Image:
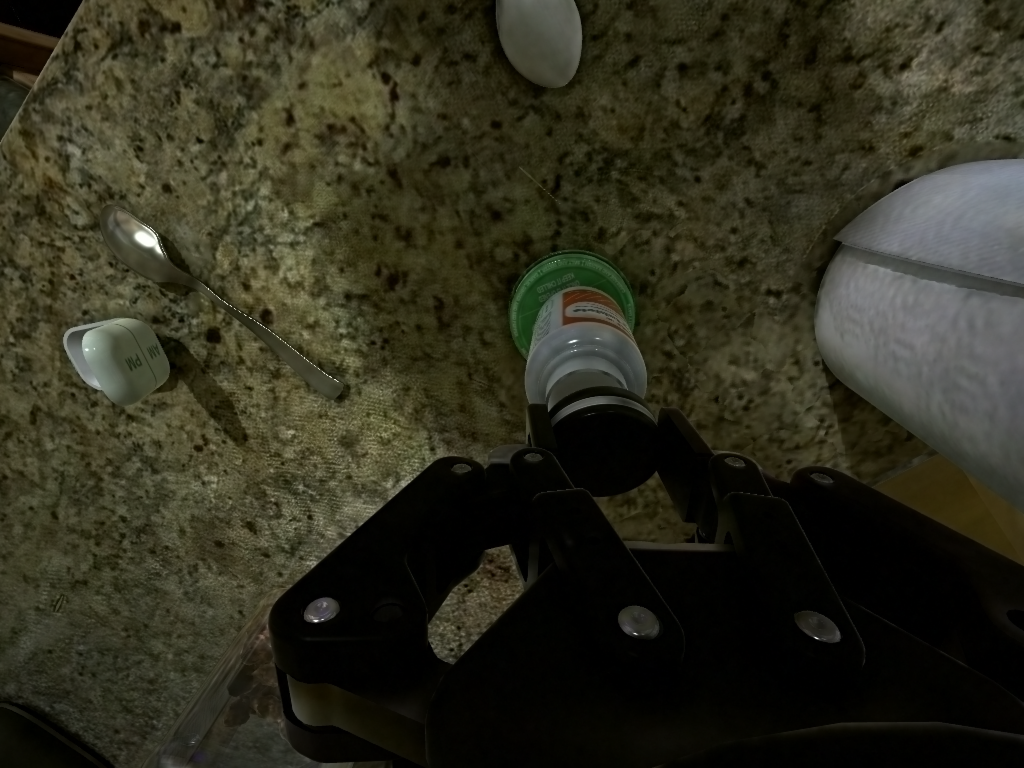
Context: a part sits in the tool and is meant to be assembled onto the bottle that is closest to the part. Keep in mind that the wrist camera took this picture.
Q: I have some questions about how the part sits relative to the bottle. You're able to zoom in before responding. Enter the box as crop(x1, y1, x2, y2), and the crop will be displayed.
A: crop(500, 290, 720, 510)
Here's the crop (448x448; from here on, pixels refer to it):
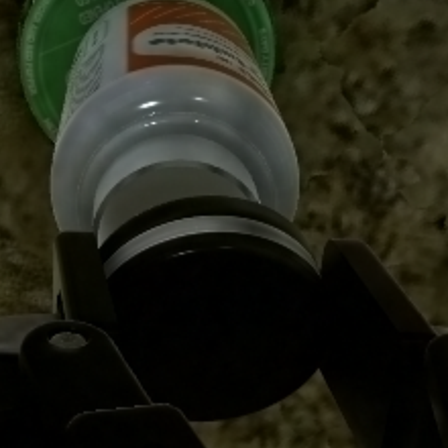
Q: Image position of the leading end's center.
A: (199,285)
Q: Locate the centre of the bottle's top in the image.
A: (178,241)
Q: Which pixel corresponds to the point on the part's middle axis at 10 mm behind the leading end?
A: (207,325)
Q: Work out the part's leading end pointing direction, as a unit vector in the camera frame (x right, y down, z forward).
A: [0.02, -0.59, 0.81]
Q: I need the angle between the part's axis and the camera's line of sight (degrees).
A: 42 deg
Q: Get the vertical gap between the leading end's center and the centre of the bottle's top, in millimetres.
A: 8.3 mm
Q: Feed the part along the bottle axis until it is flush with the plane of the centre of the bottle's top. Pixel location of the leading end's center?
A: (196,264)
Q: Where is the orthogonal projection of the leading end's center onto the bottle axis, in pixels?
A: (180,262)
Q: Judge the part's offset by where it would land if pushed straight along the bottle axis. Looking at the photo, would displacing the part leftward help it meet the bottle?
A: Yes
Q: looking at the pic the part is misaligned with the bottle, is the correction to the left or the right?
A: to the left
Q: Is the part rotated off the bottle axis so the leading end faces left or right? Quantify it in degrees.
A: Left, 2 deg
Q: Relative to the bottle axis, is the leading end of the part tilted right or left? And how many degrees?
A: Left, 2 deg
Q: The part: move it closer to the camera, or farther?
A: Closer
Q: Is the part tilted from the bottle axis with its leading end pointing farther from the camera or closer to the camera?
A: Closer
